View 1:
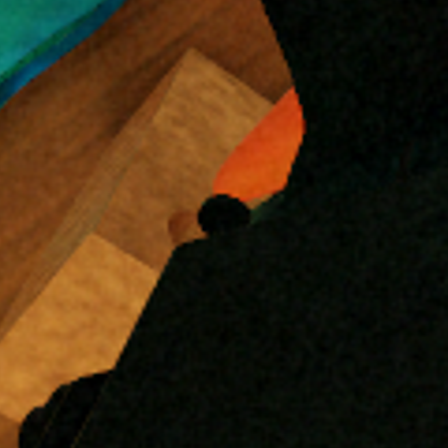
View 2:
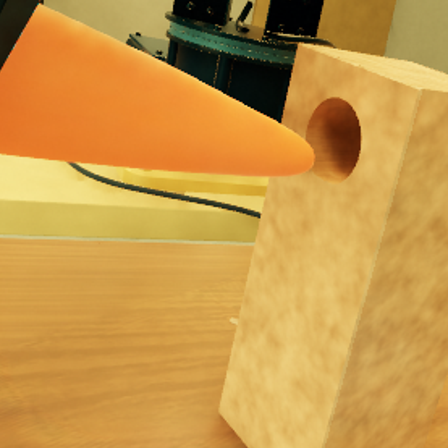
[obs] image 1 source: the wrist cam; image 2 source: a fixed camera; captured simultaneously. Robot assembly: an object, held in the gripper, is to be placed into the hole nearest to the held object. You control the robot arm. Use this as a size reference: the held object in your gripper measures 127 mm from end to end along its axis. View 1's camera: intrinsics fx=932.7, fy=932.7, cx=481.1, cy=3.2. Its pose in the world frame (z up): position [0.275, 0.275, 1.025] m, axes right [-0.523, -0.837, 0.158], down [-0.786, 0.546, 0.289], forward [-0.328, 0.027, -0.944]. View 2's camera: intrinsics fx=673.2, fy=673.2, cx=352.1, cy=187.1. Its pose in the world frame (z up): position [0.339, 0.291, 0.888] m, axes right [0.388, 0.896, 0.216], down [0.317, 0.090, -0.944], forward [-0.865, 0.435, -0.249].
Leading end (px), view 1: [218, 195]
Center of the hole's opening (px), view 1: [210, 246]
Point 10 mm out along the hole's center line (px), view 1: [242, 208]
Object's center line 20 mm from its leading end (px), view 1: [296, 139]
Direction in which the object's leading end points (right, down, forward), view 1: [-0.80, 0.57, 0.20]
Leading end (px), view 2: [312, 161]
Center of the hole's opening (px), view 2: [331, 140]
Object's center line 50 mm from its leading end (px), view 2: [57, 93]
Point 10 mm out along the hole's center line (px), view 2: [295, 139]
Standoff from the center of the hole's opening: 8.0 mm
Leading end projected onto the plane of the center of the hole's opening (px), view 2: [341, 161]
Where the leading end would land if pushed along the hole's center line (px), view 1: [192, 225]
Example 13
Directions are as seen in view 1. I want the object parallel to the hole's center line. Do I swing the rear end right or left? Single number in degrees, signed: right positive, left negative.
-13.1
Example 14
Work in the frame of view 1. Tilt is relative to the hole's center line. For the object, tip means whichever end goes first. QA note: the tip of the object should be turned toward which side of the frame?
Right
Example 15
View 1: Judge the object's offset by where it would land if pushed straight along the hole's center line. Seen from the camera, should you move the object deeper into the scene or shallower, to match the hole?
Shallower
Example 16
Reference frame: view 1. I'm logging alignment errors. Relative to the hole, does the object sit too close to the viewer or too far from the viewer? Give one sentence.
It sits too far from the viewer.
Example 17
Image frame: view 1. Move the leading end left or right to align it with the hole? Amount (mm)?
Right, 5.2 mm
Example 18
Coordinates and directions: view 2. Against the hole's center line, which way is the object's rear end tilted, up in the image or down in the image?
Up
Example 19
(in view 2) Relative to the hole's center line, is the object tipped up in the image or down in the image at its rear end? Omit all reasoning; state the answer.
Up
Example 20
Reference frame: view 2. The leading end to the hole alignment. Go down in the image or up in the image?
Up
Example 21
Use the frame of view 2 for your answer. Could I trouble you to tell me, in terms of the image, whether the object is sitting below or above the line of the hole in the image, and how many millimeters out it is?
Below, 4.4 mm
